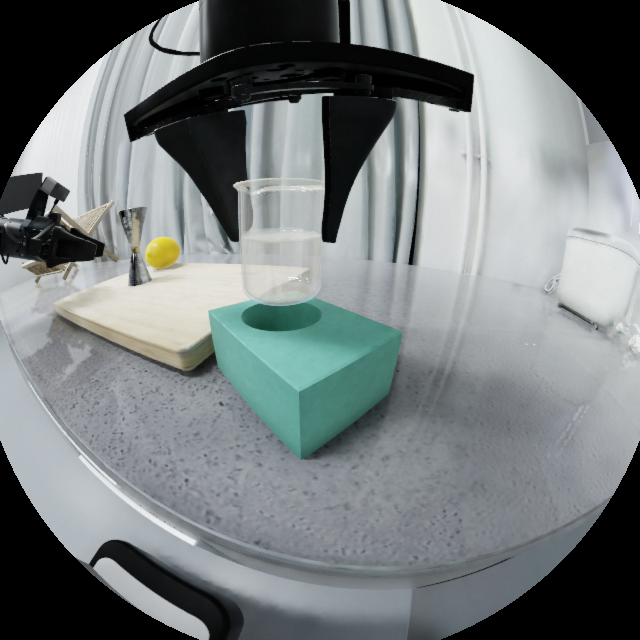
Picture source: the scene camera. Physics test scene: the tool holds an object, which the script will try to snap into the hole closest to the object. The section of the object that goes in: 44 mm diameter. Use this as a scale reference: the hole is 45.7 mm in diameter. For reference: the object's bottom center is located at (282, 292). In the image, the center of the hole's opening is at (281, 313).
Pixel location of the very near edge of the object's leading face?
(282, 308)

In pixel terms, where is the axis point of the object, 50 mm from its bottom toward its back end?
(281, 202)

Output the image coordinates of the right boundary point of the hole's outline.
(321, 312)

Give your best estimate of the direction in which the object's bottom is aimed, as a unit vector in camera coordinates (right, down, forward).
[-0.04, 0.88, 0.47]

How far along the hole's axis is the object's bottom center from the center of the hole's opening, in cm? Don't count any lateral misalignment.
1.1 cm

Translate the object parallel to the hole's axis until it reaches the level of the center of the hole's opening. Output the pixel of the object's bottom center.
(282, 310)

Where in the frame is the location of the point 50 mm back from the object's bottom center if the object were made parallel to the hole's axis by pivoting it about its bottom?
(282, 203)

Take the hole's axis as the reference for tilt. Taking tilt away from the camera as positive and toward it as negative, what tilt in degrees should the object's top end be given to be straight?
+5°

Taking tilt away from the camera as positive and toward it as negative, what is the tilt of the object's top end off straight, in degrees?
-5°

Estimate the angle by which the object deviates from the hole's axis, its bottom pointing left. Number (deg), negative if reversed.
-1

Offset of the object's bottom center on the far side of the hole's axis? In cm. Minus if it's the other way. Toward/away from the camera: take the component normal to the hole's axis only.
+0.5

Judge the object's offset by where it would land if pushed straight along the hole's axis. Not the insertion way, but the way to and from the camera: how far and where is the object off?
5 mm too far from the camera

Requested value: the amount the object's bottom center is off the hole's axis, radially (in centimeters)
0.5 cm
